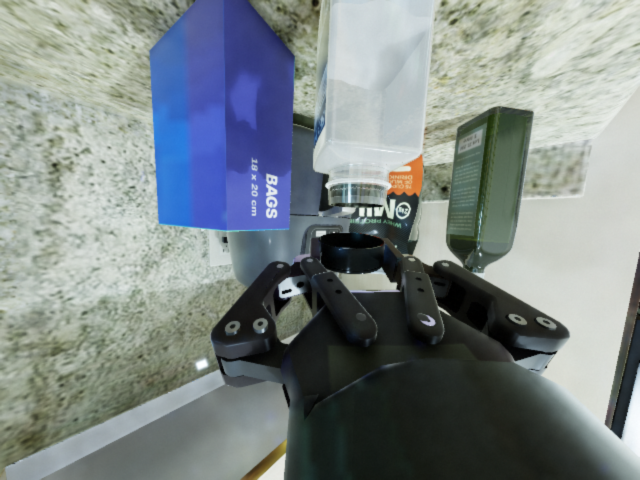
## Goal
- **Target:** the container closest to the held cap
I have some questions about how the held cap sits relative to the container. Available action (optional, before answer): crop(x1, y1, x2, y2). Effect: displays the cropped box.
crop(300, 160, 430, 290)
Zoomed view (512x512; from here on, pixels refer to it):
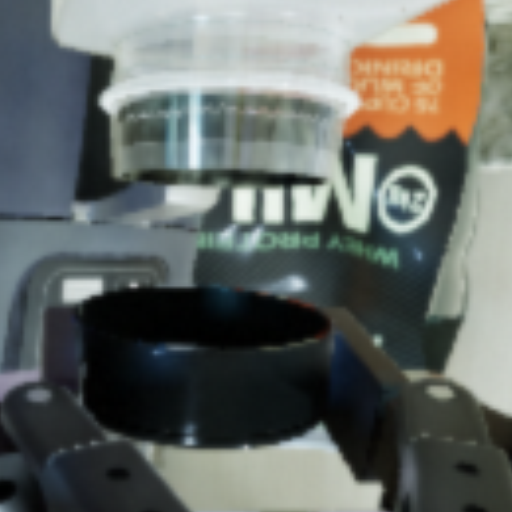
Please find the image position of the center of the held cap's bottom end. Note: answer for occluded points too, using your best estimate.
(199, 313)
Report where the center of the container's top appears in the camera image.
(221, 179)
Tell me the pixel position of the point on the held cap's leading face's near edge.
(195, 351)
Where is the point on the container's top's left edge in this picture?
(112, 176)
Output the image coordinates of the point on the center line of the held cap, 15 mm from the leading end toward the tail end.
(195, 379)
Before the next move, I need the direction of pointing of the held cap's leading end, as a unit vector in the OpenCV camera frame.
[0.01, -0.97, -0.26]
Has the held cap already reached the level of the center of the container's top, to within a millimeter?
No
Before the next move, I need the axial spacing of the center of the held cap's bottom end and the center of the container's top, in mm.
29.1 mm
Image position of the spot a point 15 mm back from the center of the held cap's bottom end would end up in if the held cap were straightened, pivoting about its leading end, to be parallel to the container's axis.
(195, 382)
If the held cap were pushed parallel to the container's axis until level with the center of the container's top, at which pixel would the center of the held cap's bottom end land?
(207, 173)
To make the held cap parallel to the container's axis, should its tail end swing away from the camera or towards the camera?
Towards
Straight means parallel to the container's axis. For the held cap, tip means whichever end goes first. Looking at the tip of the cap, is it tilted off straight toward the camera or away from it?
Toward
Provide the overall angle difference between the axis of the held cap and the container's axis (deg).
9.7°
